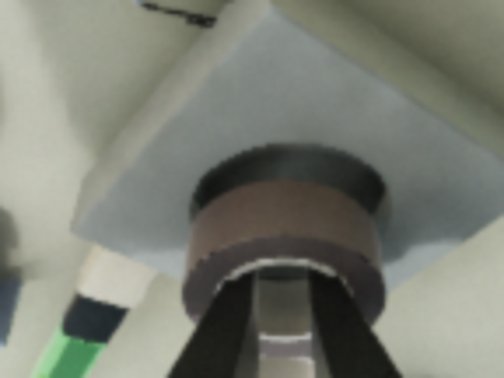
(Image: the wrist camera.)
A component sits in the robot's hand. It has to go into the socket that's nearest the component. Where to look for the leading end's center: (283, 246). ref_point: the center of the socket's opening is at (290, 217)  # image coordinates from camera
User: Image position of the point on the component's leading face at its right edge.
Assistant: (379, 244)

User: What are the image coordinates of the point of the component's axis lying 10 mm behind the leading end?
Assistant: (283, 283)

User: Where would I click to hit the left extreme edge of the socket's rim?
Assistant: (189, 220)

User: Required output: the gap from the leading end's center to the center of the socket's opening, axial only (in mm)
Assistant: 1

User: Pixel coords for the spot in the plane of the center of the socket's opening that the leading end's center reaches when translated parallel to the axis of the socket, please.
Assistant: (283, 241)

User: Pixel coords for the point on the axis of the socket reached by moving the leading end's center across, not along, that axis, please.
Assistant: (290, 221)

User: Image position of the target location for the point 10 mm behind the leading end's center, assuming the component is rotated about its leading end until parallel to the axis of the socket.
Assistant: (284, 284)

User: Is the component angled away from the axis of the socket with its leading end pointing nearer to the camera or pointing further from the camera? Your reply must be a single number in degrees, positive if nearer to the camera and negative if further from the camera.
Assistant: -1

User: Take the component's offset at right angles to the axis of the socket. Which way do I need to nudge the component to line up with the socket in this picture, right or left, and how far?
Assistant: Right, 2 mm

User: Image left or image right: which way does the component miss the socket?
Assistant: Image left

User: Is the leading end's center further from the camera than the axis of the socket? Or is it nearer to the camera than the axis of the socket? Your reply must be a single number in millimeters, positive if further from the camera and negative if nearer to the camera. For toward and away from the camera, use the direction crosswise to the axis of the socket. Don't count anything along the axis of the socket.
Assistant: 8

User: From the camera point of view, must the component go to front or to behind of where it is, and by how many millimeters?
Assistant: To front, 8 mm

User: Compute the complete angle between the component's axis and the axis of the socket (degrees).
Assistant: 1
